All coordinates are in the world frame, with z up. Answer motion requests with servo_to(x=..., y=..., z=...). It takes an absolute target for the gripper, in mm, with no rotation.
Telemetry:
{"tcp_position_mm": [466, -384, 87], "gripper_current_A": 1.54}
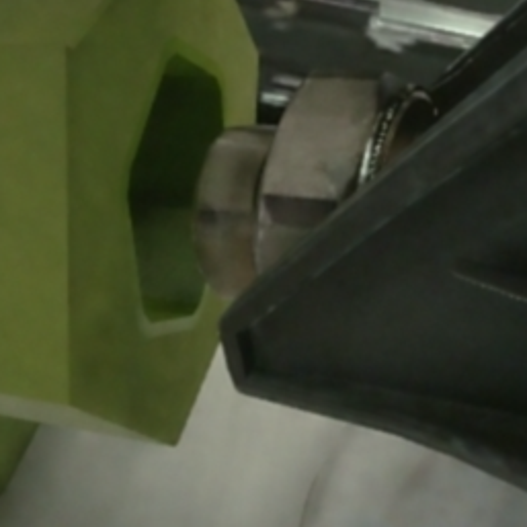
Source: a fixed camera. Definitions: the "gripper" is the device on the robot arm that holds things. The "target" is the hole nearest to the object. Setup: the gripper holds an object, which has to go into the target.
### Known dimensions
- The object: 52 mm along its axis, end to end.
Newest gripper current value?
1.54 A

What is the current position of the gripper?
[466, -384, 87]
